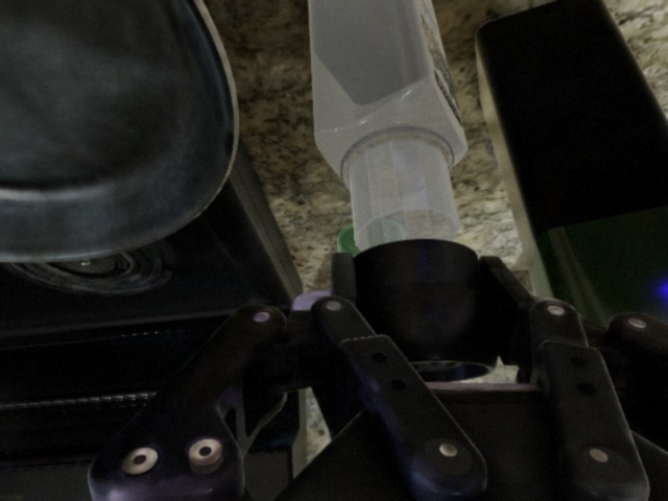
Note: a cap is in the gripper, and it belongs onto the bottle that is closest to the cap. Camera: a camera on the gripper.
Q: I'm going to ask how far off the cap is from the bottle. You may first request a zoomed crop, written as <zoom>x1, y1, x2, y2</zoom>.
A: <zoom>280, 130, 590, 440</zoom>
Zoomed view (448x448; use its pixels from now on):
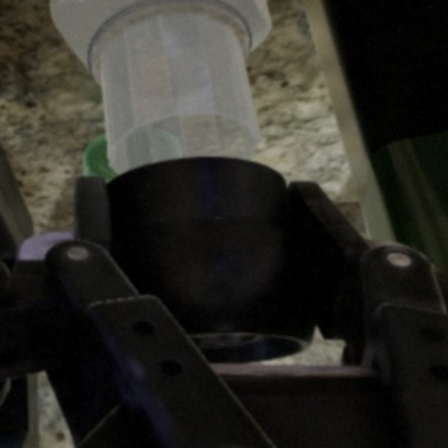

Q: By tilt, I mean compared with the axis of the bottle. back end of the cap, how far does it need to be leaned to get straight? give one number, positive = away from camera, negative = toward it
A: -4°

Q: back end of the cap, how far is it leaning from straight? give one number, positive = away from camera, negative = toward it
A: +4°

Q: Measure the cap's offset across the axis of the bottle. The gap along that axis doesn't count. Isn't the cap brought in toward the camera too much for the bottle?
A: Yes

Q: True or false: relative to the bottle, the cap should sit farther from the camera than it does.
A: True
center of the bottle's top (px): [183, 152]
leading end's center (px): [190, 195]
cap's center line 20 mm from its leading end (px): [197, 271]
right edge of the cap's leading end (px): [286, 187]
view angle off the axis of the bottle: 61 deg
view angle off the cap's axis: 68 deg
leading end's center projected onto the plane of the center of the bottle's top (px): [183, 143]
